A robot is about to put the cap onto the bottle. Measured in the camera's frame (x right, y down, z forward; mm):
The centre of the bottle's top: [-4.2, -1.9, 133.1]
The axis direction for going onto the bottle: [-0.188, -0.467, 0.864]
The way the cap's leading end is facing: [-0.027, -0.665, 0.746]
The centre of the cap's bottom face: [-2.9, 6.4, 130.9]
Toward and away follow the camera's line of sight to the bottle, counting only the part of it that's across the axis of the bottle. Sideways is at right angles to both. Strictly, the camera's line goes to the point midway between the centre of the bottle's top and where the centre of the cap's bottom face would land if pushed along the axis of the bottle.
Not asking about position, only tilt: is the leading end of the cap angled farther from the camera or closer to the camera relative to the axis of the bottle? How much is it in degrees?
closer, 11°
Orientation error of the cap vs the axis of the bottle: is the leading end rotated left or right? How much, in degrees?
right, 12°
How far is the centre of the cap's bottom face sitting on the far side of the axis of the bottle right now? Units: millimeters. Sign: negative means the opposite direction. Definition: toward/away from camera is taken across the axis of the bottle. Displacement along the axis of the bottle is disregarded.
6.1
